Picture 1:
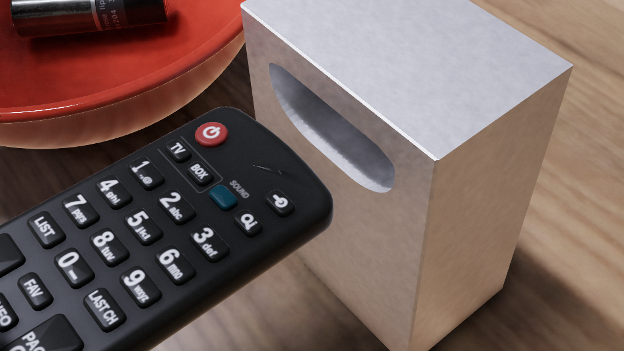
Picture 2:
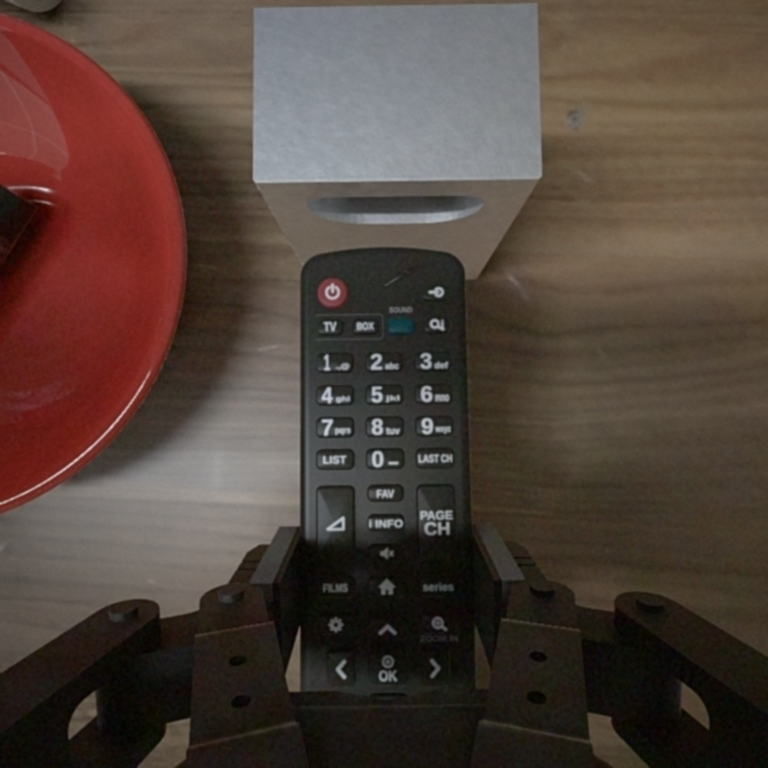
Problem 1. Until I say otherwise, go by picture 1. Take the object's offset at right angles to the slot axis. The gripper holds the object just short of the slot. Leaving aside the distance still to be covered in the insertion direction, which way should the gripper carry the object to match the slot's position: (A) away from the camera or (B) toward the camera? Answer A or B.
B
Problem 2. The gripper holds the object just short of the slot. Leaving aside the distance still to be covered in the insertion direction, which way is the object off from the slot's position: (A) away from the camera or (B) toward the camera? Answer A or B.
A
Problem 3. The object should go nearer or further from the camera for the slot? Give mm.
Nearer, 7 mm.
